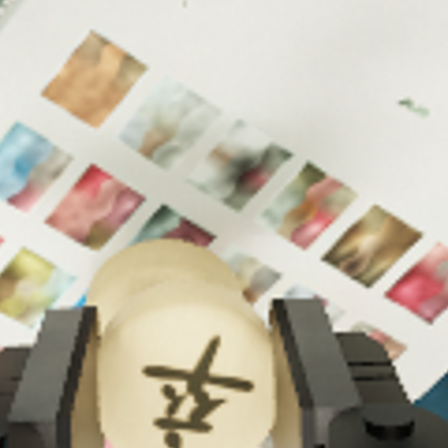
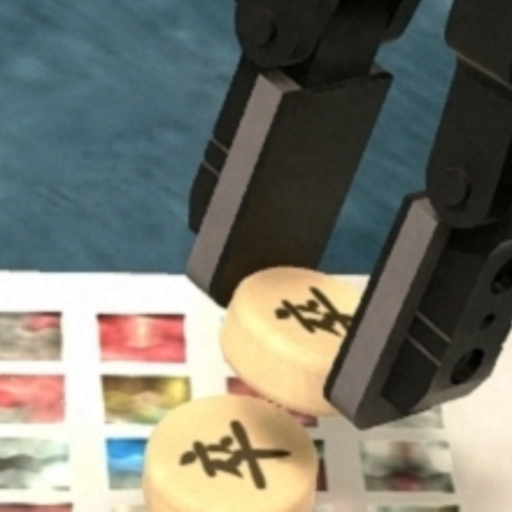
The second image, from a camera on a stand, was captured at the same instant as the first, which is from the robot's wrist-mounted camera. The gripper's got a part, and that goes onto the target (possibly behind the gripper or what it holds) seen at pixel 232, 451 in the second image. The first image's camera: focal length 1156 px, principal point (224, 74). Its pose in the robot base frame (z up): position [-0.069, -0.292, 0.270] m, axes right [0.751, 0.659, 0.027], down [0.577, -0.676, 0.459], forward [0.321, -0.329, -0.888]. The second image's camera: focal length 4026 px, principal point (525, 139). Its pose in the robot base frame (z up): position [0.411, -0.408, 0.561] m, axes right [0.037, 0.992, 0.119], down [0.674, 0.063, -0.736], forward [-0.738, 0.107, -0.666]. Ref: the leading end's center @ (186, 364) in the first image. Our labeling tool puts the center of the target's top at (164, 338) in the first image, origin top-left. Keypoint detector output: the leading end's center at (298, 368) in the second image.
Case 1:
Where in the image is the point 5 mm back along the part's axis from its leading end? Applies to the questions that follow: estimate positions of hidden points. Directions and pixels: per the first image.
(186, 378)
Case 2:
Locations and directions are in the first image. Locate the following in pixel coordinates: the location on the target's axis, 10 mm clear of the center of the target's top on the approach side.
(162, 383)
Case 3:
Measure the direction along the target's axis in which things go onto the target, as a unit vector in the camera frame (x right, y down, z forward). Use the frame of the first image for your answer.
[-0.03, -0.46, 0.89]
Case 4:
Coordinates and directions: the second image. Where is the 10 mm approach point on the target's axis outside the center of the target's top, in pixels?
(237, 404)
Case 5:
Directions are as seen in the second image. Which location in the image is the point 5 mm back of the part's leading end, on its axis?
(310, 341)
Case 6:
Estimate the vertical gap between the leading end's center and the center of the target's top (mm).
15.3
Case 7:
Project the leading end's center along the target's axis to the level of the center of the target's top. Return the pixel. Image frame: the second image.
(290, 441)
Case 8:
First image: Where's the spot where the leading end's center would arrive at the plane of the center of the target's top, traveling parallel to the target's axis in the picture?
(186, 296)
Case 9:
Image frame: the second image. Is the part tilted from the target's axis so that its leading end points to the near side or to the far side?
Near side
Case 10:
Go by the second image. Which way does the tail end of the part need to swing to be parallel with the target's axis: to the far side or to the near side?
Near side
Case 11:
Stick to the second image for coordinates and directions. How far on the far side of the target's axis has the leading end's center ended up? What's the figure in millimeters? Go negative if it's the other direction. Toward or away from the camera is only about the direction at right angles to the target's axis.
3.2
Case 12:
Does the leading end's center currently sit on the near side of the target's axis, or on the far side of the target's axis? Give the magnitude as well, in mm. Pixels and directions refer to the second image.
3.2 mm to the far side
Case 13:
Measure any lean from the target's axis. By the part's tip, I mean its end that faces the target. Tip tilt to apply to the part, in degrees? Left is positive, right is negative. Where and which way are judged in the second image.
-14°
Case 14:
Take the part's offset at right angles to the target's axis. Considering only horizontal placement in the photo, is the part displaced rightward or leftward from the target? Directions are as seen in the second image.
It's displaced rightward.
